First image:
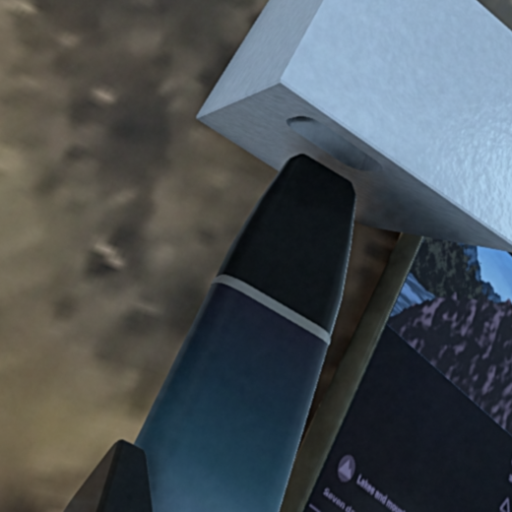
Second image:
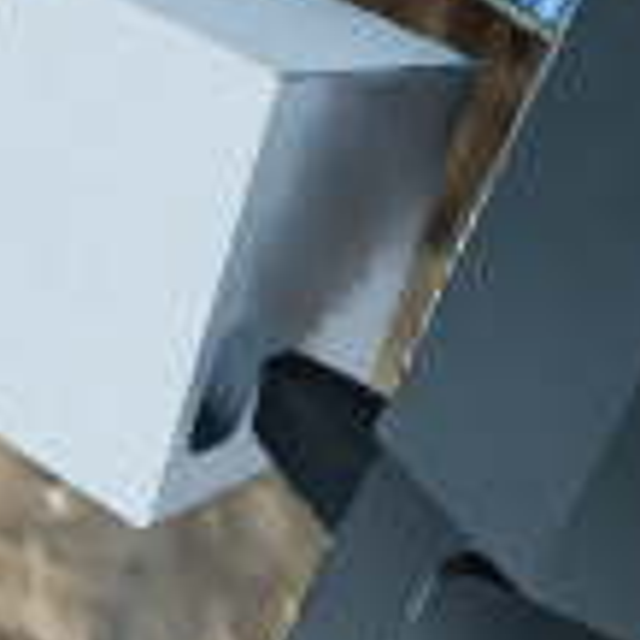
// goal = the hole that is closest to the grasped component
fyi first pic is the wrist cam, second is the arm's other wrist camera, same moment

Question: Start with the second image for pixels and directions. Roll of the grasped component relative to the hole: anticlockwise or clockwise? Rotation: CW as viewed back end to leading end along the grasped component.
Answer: anticlockwise
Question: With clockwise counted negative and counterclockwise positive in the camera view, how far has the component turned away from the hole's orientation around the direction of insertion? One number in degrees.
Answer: +12°
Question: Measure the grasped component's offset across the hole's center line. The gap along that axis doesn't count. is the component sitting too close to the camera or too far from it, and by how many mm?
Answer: too far from the camera, 1.1 mm
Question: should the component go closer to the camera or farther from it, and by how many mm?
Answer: closer to the camera, 1.1 mm
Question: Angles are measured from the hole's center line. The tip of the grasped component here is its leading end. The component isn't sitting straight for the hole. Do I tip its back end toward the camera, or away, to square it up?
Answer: Away
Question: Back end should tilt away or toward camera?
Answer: away
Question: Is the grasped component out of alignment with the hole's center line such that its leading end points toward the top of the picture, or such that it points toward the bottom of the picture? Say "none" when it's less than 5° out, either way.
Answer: up
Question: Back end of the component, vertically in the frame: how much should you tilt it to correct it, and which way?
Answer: 8°, up
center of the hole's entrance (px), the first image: [333, 144]
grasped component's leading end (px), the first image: [324, 170]
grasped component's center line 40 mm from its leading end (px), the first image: [233, 400]
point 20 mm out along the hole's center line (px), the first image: [292, 238]
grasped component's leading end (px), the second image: [268, 390]
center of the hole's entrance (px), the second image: [230, 385]
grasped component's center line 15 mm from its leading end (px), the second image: [339, 449]
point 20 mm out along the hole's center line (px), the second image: [341, 451]
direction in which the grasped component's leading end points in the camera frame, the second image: [-0.72, -0.51, 0.48]
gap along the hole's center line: 5.2 mm
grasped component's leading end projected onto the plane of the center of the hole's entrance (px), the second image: [240, 373]
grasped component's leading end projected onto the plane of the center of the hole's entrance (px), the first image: [333, 148]
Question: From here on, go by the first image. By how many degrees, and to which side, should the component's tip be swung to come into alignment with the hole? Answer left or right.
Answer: 2 degrees, right
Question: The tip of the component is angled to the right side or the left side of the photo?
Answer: It is angled to the left side.
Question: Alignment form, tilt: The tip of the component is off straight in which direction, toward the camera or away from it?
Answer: The tip is off straight by 11° away from the camera.
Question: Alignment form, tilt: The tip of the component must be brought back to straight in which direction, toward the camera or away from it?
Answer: The tip must be brought back 11° toward the camera.
